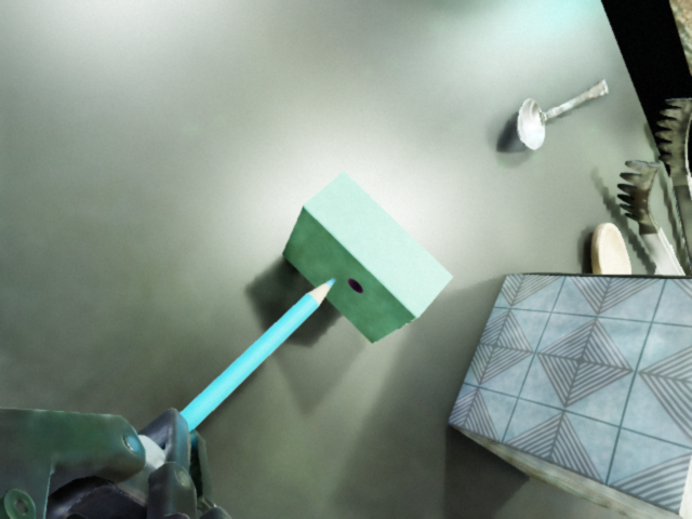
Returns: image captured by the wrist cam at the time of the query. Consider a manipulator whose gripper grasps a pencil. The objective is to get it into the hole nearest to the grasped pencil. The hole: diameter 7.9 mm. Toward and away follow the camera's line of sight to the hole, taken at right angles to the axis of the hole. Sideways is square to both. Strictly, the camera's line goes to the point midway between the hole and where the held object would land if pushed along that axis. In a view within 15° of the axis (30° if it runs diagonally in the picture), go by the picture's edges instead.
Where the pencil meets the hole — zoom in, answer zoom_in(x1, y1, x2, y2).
zoom_in(270, 230, 380, 340)
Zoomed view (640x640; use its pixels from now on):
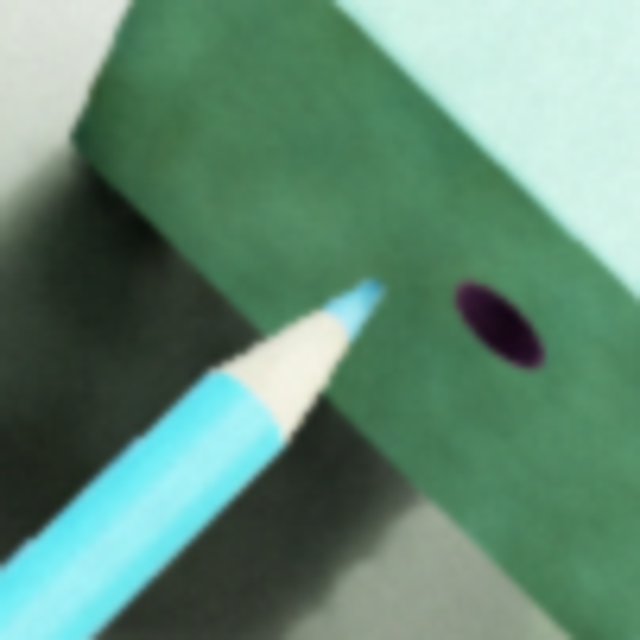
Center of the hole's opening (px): [499, 326]
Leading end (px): [379, 283]
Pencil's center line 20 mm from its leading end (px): [190, 464]
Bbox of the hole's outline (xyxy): [458, 285, 541, 366]
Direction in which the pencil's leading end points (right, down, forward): [0.63, -0.60, 0.49]
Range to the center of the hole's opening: 20.4 cm
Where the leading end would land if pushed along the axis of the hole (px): [427, 235]
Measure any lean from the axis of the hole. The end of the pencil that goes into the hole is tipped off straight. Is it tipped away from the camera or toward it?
away
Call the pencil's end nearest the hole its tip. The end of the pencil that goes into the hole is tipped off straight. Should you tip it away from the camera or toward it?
toward
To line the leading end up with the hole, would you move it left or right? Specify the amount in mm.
8.3 mm right
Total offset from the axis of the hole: 8.6 mm
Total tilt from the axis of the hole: 3.1 degrees
